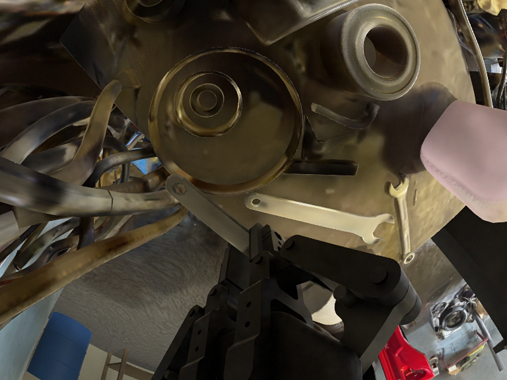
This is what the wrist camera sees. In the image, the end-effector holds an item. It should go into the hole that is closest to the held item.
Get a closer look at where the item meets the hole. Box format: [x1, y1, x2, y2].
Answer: [160, 160, 340, 340]
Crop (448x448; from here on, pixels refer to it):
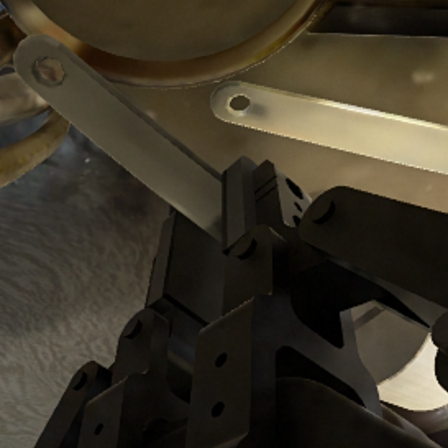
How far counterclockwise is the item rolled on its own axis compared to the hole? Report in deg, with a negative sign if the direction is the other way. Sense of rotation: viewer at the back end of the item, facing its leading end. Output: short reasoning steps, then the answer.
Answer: Across its leading end, its midline runs from [341, 328] to [388, 303]
Matched to the hole, that would run from [342, 330] to [387, 301]
So it's rolled about 4° clockwise
Answer: -4
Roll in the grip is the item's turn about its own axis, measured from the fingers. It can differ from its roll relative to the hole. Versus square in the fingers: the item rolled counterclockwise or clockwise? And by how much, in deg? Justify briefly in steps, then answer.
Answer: Across its leading end, its midline runs from [341, 328] to [388, 303]
Square in the fingers, that would run from [342, 331] to [387, 301]
So it's rolled about 6° clockwise
Answer: Clockwise, 6°
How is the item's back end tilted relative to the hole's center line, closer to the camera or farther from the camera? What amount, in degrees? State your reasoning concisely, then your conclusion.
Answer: If it were straight, the item would be seen about 44° from end-on
It's seen about 44° from end-on
Its back end leans 44 - 44 = 0°
Answer: 0°
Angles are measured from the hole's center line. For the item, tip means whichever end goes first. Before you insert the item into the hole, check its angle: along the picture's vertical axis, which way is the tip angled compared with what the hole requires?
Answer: Down
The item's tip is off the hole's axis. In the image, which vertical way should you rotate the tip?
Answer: Up
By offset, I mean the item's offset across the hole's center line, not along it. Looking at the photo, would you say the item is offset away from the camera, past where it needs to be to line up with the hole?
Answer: No
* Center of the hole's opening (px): [372, 313]
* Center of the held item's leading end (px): [364, 316]
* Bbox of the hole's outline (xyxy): [340, 286, 405, 339]
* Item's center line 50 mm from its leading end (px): [264, 243]
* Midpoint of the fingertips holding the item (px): [229, 223]
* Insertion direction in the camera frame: [0.74, 0.57, 0.37]
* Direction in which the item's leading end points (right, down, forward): [0.69, 0.64, 0.34]
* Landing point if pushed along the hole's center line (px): [376, 322]
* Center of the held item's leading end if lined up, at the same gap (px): [360, 307]
